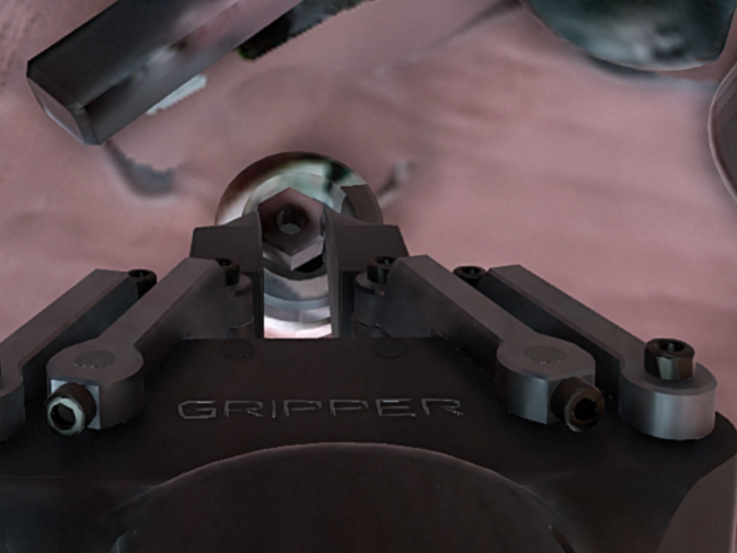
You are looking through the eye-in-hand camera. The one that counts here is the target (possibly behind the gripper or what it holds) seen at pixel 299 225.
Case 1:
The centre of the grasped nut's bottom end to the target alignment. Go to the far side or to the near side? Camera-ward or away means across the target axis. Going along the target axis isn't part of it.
far side
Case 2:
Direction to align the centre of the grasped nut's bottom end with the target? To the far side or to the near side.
far side
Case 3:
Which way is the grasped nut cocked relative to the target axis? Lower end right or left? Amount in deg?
0°
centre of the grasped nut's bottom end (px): (289, 237)
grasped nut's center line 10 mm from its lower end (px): (290, 219)
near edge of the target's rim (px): (297, 280)
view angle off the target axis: 22°
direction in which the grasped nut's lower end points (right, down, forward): [0.01, 0.51, 0.86]
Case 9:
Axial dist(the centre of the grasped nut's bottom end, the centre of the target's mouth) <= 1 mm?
yes
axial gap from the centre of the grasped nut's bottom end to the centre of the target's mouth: 0.2 mm
